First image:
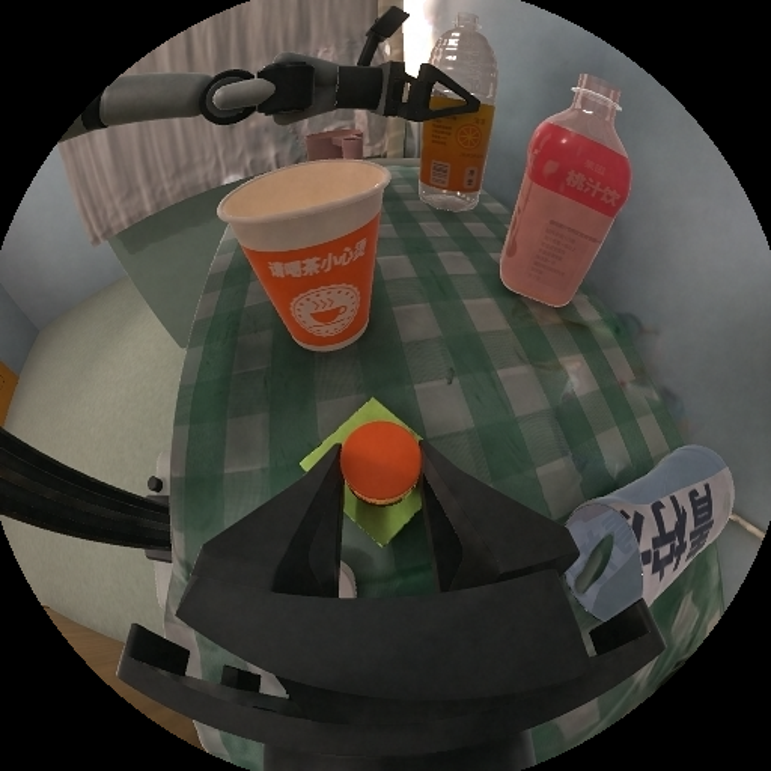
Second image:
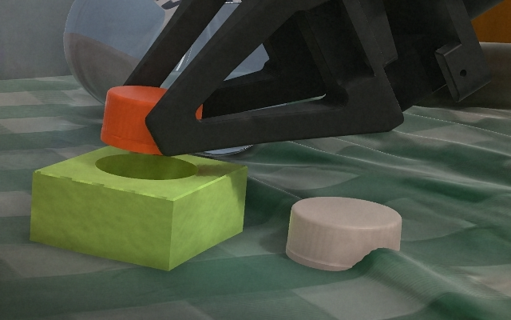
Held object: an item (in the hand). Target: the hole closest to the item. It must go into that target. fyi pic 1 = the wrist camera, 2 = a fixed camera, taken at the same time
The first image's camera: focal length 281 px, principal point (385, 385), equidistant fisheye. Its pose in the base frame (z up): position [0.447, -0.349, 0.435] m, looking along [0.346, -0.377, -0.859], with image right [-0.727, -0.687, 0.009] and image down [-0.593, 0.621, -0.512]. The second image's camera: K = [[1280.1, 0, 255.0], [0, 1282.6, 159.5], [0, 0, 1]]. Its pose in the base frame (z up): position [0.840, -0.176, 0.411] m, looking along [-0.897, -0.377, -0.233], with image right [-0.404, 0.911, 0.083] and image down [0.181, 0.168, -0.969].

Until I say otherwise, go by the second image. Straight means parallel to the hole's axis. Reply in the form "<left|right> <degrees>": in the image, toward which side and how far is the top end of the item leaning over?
right 2.8
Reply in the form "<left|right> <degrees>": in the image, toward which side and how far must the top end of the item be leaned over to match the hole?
left 2.8
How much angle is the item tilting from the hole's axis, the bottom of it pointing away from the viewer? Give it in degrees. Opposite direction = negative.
-0.8
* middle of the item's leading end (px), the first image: (381, 466)
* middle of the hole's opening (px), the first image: (381, 470)
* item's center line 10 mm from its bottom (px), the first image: (381, 462)
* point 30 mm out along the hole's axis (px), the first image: (381, 451)
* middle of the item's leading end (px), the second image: (149, 143)
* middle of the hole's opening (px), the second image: (146, 166)
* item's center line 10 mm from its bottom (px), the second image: (153, 113)
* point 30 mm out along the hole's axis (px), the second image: (152, 78)
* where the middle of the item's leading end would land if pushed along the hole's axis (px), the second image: (148, 166)
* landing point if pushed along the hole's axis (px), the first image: (381, 471)
